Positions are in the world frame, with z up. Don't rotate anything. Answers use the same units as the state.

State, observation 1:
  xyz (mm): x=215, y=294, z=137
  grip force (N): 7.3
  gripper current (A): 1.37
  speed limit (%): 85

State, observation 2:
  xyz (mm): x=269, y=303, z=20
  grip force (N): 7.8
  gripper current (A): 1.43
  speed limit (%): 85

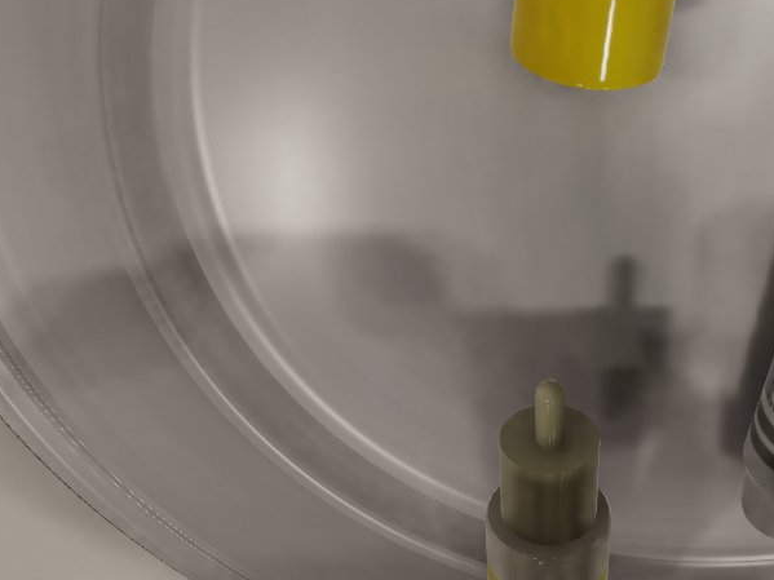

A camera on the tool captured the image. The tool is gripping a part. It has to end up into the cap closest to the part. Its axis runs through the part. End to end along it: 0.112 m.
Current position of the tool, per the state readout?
x=269, y=303, z=20
